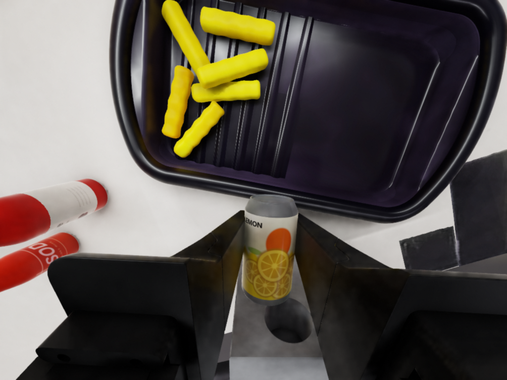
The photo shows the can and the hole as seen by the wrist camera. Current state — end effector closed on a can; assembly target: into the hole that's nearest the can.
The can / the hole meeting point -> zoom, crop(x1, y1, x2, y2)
crop(150, 140, 390, 380)
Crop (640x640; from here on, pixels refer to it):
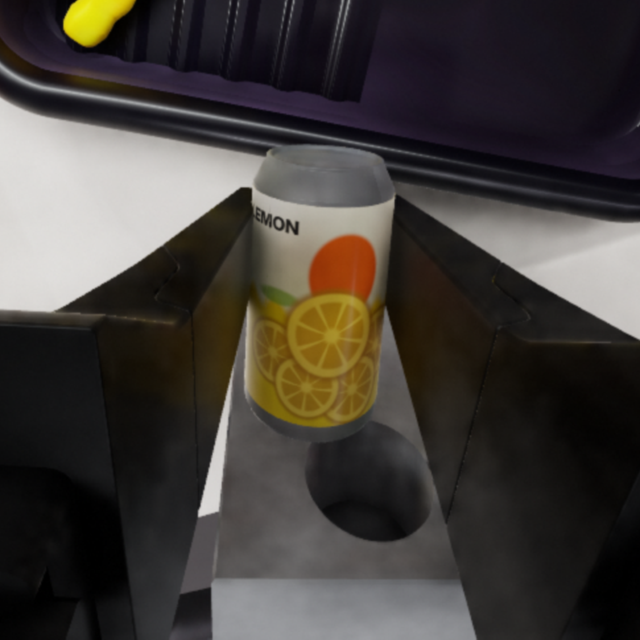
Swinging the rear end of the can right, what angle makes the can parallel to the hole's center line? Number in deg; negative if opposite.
0
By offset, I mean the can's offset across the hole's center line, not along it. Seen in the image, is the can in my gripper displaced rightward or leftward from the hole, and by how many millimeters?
Leftward, 14.0 mm
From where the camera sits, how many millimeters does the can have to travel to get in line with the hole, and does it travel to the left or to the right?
14.0 mm, to the right
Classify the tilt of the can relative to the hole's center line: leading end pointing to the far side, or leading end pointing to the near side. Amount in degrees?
Near side, 7°
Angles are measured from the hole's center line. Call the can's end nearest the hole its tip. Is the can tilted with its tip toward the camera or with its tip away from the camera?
It's tilted 7° with its tip toward the camera.
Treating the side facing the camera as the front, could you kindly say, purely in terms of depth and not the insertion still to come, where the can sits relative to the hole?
In front of it
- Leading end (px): [309, 393]
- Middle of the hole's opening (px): [367, 472]
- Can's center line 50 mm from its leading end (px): [323, 168]
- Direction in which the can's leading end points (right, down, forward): [-0.05, 0.99, 0.15]
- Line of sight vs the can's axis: 53°
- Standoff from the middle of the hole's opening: 22.3 mm
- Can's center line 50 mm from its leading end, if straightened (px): [319, 176]
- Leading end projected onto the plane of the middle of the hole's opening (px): [305, 473]
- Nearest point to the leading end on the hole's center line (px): [374, 392]
